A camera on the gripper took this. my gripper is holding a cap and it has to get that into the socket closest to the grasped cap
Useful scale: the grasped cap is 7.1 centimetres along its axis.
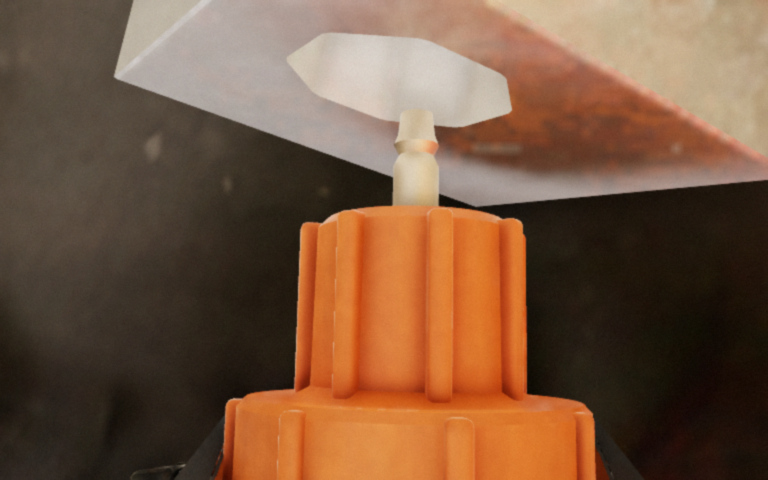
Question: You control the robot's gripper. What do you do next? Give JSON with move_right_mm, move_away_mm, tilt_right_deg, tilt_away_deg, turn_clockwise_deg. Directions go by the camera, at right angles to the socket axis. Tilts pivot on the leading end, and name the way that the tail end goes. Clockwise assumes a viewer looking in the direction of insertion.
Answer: {"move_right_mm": -4.0, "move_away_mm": -0.8, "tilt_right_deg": -9, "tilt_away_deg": 0, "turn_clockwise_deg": 0}
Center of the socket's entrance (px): (400, 86)
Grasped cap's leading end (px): (416, 114)
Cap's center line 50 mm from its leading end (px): (412, 387)
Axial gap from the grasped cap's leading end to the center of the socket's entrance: 4.5 mm
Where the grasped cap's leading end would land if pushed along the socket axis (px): (421, 91)
